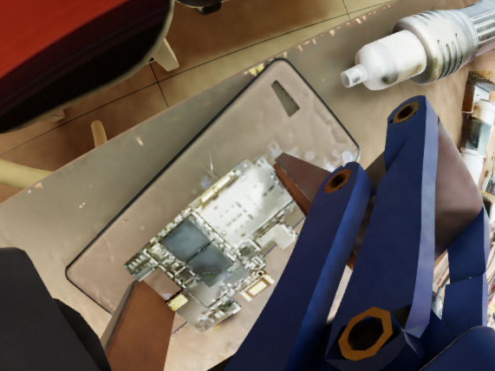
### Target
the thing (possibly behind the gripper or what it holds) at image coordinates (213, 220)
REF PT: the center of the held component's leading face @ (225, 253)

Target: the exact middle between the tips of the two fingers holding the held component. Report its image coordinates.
(219, 237)

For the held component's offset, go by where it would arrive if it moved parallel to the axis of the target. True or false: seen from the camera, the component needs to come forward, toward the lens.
False

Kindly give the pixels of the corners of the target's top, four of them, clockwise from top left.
(281, 49), (366, 154), (157, 347), (57, 275)

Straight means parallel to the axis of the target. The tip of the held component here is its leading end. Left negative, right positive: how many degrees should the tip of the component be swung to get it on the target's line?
-6.3°

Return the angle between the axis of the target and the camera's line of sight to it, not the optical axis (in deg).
24.1 degrees

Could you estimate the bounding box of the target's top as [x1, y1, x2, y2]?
[57, 49, 366, 347]

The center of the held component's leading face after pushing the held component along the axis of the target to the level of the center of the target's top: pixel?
(210, 214)

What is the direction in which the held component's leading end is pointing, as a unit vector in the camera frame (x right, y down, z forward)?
[0.01, -0.22, 0.98]
